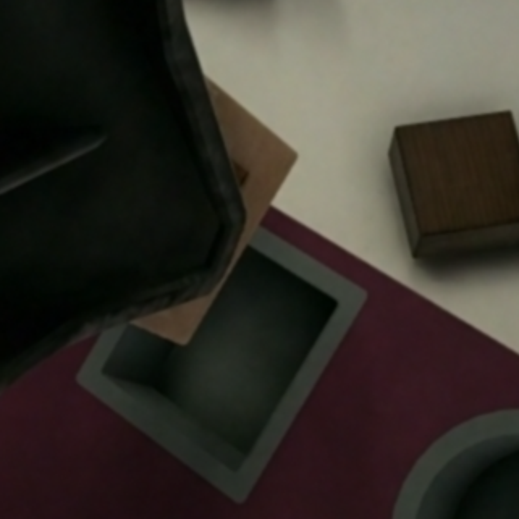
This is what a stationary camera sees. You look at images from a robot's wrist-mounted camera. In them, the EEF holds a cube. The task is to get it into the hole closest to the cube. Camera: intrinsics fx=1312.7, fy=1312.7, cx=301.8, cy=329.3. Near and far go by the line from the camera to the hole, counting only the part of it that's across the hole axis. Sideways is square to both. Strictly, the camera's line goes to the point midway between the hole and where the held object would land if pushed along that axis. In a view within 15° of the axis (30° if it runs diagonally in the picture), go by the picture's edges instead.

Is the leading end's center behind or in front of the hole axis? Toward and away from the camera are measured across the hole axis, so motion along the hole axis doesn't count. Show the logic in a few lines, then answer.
Leading end at (163, 203), hole at (214, 338)
Gap along the axis ≈ 29.6 mm
Pushed straight in, it lands at (260, 253)
Its miss has a component of 7.9 px toward the viewer
Scale that way ≈ 5.42 px/mm
Offset = 7.9 / 5.42 = 1.5 mm
Answer: In front

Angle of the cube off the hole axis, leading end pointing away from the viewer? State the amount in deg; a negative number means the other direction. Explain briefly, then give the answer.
Leading end at (163, 203)
10 mm back along its center line: (126, 180)
If it were straight, that would be at (124, 183)
The difference has a component of 0.8 px toward the viewer
At about 6.14 px/mm, that's 0.8 / 6.14 = 0.1 mm
Its tail end leans asin(0.1 / 10) = 1° that way, so its leading end points away from the viewer
Answer: 1

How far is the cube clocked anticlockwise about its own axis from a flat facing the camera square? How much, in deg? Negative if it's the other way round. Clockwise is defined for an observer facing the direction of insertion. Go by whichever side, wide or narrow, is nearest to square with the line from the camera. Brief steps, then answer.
Across its leading end, its midline runs from (108, 296) to (219, 110)
Square to the camera, that would run from (107, 295) to (220, 111)
So it's rolled about 1° anticlockwise
Answer: 1

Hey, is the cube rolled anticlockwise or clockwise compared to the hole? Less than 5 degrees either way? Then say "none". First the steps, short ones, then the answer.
Across its leading end, its midline runs from (108, 296) to (219, 110)
Matched to the hole, that would run from (106, 295) to (221, 111)
So it's rolled about 1° anticlockwise
Answer: none

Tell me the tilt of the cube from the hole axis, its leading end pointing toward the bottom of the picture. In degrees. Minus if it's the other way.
3

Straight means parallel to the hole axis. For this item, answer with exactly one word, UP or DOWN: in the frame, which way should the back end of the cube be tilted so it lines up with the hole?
DOWN
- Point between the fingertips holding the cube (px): (147, 113)
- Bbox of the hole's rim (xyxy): [99, 210, 339, 474]
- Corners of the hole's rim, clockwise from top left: (194, 210), (339, 301), (236, 474), (99, 372)
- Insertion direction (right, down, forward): [0.42, 0.18, 0.89]
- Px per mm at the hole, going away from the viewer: 5.4
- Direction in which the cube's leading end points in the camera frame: [0.40, 0.22, 0.89]
